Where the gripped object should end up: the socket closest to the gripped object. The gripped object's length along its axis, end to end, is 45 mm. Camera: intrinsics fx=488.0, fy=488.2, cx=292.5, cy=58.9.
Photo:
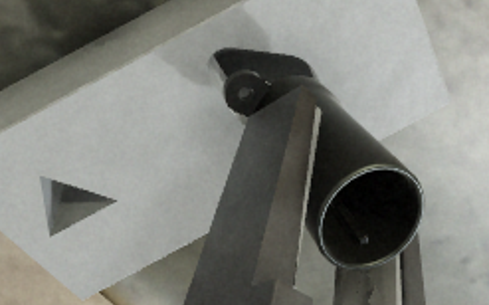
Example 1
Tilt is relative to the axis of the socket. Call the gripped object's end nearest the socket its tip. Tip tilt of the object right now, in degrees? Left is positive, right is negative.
+8°
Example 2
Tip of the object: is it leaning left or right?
Left.
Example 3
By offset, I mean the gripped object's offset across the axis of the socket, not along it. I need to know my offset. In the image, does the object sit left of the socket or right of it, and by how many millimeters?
Right of it, 2 mm
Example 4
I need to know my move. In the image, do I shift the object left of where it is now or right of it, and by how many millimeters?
Left of it, 2 mm
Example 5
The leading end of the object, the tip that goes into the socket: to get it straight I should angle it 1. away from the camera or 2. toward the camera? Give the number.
2
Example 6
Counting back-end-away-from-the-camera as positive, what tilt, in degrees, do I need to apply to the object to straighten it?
6 degrees
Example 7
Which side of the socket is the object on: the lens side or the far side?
the lens side
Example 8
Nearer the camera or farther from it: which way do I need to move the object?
Farther from it.
